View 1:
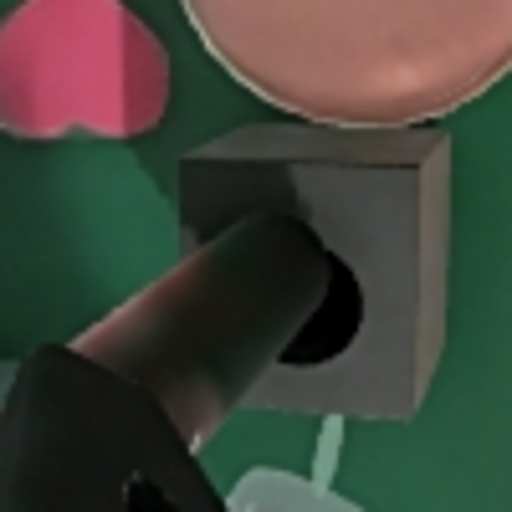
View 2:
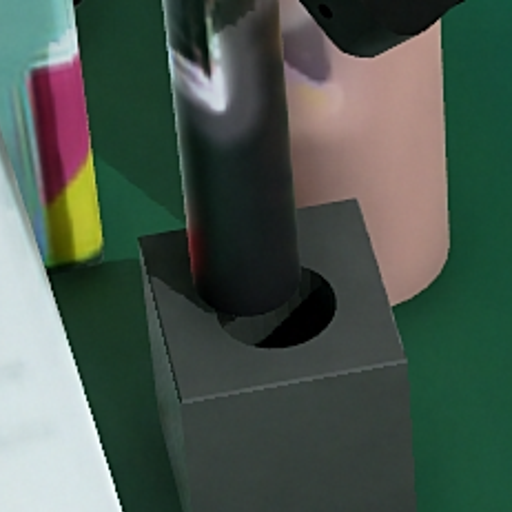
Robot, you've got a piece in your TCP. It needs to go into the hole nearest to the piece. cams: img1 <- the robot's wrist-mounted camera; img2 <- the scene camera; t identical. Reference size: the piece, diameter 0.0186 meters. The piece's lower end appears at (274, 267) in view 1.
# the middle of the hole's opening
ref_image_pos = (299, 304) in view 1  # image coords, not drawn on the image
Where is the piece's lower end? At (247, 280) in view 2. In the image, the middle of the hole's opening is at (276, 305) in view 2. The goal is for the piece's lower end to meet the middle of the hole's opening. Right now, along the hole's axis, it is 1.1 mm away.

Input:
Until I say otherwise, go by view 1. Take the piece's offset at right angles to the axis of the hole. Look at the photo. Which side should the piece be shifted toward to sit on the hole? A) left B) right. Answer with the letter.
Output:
B
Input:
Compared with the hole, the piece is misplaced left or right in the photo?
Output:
Left
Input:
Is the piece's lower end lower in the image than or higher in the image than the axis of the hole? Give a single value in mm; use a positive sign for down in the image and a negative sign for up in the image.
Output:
-6.0
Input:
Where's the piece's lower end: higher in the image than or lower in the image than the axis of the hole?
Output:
Higher
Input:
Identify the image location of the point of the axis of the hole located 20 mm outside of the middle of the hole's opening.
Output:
(269, 338)
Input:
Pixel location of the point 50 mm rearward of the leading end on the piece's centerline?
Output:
(180, 356)
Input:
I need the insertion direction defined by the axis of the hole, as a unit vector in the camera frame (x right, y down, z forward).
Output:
[0.35, -0.29, 0.89]
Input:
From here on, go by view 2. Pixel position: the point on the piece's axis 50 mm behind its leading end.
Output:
(226, 64)
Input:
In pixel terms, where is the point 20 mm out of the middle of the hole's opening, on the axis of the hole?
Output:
(268, 221)
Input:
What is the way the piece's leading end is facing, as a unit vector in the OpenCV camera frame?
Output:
[0.02, 0.69, 0.72]
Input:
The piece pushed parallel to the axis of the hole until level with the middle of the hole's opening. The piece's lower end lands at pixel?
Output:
(247, 285)
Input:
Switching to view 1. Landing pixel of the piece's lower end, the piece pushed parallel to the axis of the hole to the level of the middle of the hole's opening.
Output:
(276, 266)
